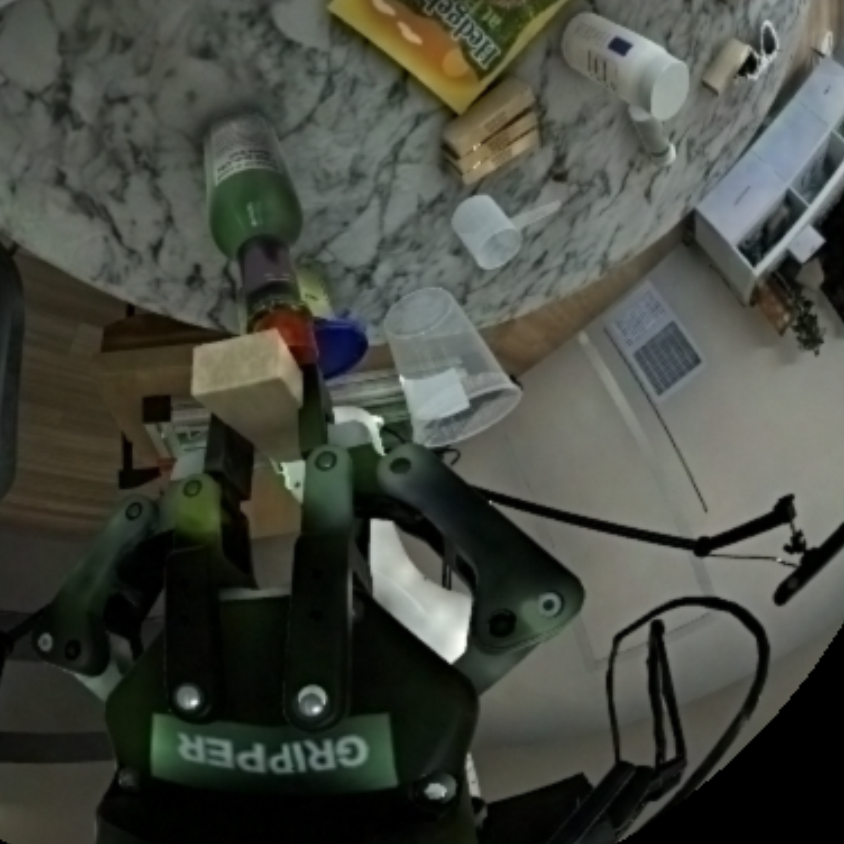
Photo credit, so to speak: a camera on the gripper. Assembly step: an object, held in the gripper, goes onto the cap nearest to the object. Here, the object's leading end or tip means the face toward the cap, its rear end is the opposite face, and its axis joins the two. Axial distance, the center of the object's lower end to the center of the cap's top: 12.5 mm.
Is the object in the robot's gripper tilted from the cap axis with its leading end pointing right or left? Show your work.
Leading end at [274, 390]
10 mm back along its center line: [277, 416]
If it were straight, that would be at [280, 415]
The difference has a component of 2.9 px left
At about 2.98 px/mm, that's 2.9 / 2.98 = 1.0 mm
Its rear end leans asin(1.0 / 10) = 6° that way, so its leading end points right
Answer: Right

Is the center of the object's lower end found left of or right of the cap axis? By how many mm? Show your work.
Leading end at [274, 390], cap at [289, 363]
Gap along the axis ≈ 12.5 mm
Pushed straight on, it lands at [268, 360]
Its miss has a component of 19.8 px left
Scale that way ≈ 2.72 px/mm
Offset = 19.8 / 2.72 = 7.3 mm
Answer: Left, 7.3 mm

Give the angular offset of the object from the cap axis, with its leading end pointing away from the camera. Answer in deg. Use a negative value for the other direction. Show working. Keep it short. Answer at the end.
If it were straight, the object would be seen about 61° from end-on
It's seen about 64° from end-on
Its rear end leans 64 - 61 = 3° away from the camera, so its leading end points towards the camera
Answer: -3

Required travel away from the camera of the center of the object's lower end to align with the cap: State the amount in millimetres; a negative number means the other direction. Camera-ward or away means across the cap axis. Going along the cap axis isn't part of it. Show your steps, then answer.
Leading end at [274, 390], cap at [289, 363]
Gap along the axis ≈ 12.5 mm
Pushed straight on, it lands at [268, 360]
Its miss has a component of 6.9 px towards the camera
Scale that way ≈ 1.48 px/mm
Offset = 6.9 / 1.48 = 4.7 mm
Answer: 4.7

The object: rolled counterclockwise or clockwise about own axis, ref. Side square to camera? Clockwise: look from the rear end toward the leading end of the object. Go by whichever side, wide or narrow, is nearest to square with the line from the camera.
Counterclockwise
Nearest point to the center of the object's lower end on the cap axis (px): [296, 391]
